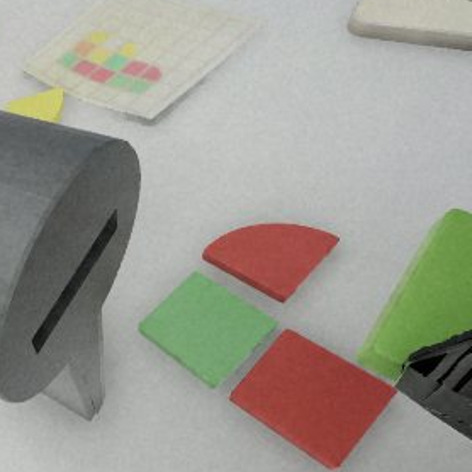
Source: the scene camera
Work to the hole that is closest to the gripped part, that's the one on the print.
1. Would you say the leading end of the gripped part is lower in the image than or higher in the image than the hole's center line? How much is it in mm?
15.5 mm higher
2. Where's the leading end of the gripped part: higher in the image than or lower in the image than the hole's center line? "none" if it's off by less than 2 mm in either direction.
Higher
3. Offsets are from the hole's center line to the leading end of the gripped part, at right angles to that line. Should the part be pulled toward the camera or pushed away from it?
pulled
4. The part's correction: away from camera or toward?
Toward the camera.
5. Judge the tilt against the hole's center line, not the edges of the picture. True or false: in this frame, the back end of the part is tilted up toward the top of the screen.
False
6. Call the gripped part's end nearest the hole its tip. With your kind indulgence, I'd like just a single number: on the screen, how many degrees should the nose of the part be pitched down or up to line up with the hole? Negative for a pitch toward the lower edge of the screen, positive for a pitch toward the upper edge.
-8.3°
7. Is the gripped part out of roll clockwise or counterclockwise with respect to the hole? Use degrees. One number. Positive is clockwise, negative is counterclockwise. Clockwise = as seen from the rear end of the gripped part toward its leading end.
2.8
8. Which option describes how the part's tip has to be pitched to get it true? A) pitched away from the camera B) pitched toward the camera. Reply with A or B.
A
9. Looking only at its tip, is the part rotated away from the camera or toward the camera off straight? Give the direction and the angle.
Toward the camera, 2.9°
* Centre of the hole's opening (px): (77, 280)
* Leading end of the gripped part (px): (403, 281)
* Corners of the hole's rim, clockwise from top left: (116, 207), (117, 228), (37, 355), (31, 340)
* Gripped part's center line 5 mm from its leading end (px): (451, 302)
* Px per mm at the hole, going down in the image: 6.2
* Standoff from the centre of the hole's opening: 36.1 mm
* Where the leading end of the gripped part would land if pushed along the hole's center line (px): (128, 196)
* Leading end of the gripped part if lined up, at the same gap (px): (353, 398)
